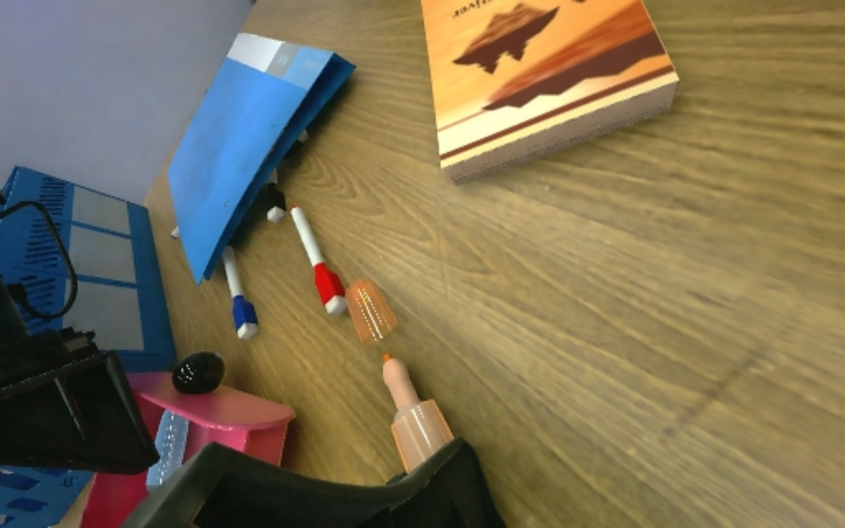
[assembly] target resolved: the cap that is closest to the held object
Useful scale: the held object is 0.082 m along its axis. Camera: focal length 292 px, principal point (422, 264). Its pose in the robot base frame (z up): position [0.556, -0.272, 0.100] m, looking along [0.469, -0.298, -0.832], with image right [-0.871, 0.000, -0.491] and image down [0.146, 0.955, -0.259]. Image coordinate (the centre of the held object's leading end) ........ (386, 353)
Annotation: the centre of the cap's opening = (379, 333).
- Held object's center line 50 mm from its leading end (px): (427, 448)
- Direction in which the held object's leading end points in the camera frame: [-0.45, -0.71, 0.54]
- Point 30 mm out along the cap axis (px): (402, 380)
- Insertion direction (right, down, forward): [-0.48, -0.72, 0.50]
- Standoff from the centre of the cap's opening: 13 mm
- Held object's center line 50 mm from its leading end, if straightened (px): (430, 446)
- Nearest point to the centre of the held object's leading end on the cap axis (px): (389, 353)
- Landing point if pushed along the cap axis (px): (376, 333)

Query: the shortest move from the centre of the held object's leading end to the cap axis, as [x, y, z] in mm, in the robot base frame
[0.0, 0.0, -3.2]

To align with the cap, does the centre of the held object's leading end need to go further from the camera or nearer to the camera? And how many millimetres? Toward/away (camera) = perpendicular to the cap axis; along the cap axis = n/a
Unclear from this view: probably between 0 mm and 11 mm further. I'd look again from closer, or from another side.

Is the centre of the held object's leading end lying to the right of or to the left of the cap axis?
Left

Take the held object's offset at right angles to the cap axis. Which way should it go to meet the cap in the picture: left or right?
Right

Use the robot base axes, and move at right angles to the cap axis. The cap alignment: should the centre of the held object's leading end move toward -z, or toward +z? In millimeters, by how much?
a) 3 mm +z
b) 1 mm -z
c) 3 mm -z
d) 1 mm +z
c

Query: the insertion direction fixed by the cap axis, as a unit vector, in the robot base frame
[0.55, -0.84, 0.00]

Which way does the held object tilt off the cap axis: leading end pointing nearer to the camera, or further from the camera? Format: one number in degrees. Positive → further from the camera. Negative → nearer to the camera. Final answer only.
2
